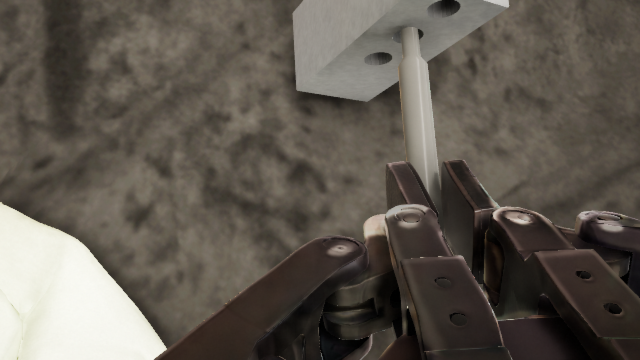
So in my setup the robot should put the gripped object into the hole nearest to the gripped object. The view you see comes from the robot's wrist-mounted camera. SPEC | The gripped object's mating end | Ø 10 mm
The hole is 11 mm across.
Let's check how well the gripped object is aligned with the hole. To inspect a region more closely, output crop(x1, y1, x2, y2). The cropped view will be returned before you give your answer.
crop(320, 0, 460, 140)
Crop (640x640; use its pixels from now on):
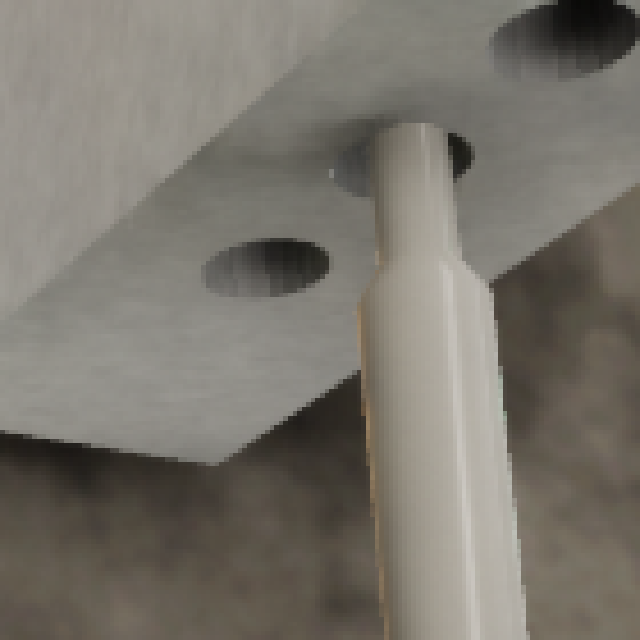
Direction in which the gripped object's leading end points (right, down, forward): [-0.05, -0.97, 0.23]
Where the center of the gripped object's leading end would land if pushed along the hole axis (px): (405, 124)
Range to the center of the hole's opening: 20.4 cm
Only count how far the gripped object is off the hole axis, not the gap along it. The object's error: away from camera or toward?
Toward the camera.
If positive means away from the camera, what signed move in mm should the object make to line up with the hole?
+6.2 mm
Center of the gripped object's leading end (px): (407, 142)
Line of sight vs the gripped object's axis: 63°
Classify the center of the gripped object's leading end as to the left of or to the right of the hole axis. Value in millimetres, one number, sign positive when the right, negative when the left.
0.6
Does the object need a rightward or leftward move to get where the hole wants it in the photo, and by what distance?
Leftward, 0.6 mm
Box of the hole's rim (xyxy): [330, 128, 473, 199]
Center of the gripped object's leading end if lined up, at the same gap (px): (403, 182)
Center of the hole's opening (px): (402, 165)
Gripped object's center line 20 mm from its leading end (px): (431, 389)
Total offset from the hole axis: 6.2 mm
